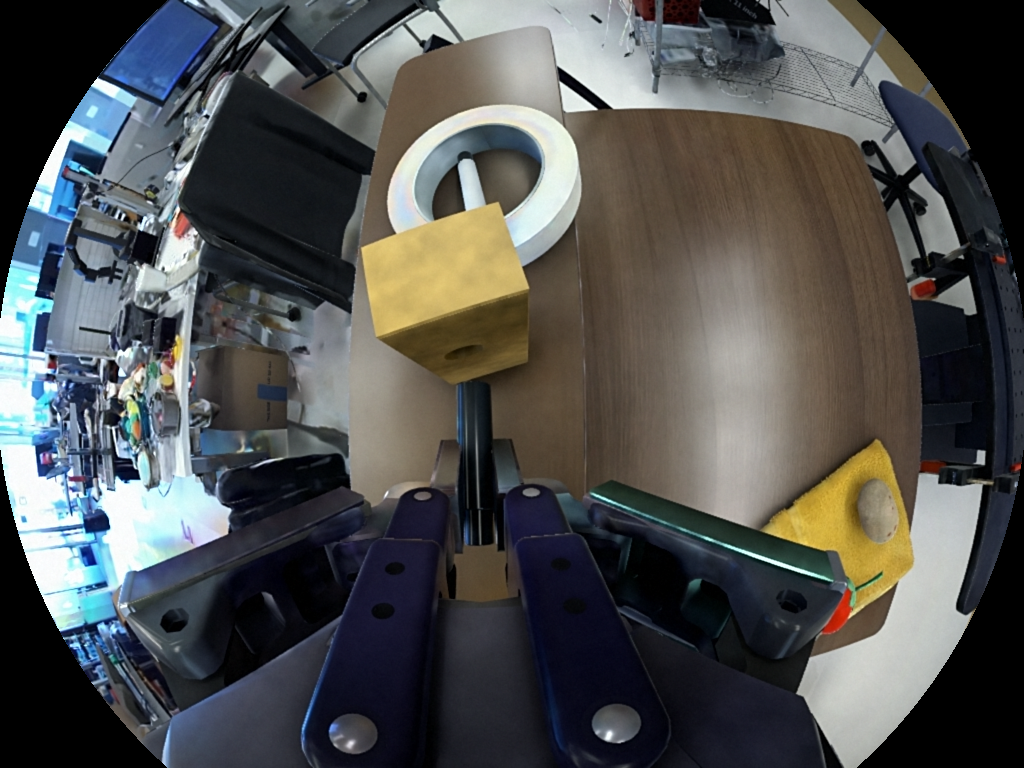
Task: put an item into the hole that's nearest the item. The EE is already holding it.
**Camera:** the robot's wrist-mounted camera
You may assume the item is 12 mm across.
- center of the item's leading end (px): (473, 386)
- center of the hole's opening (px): (464, 352)
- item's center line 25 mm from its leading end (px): (475, 457)
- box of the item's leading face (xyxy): [456, 380, 490, 391]
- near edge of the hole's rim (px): (462, 347)
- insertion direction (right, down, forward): [-0.28, -0.95, 0.13]
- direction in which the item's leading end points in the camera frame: [-0.05, -0.95, 0.32]
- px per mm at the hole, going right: 2.8
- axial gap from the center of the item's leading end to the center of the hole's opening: 13.2 mm
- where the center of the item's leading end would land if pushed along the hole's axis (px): (464, 350)
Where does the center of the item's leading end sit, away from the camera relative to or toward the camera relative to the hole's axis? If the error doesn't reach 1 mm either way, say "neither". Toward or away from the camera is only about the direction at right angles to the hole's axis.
toward
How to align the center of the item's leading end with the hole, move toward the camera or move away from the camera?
away
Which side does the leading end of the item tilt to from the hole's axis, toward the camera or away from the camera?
away
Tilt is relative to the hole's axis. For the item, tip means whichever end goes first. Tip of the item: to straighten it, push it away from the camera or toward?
Toward
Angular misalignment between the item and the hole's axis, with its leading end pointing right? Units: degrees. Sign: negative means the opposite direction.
14
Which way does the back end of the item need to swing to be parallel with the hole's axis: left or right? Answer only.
right
